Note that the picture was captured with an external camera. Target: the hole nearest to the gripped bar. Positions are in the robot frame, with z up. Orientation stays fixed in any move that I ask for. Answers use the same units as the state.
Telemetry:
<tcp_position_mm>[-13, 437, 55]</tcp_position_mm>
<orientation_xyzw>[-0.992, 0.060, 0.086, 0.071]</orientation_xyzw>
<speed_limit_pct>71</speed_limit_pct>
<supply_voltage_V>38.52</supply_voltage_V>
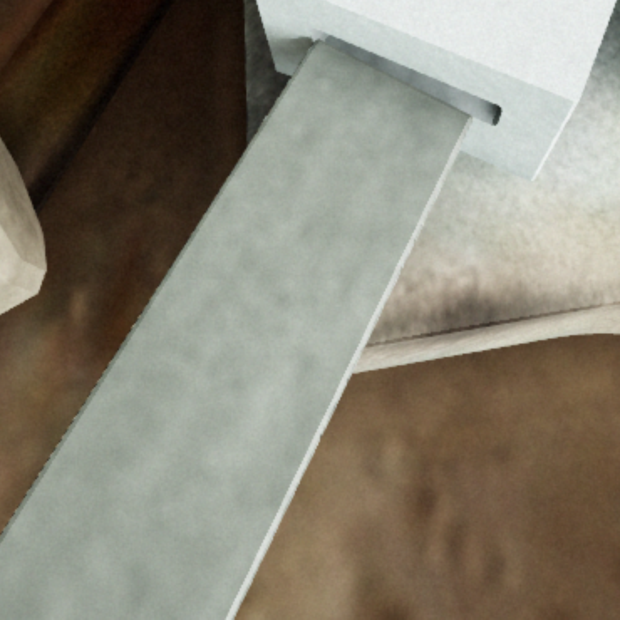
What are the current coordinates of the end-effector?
[-13, 437, 55]
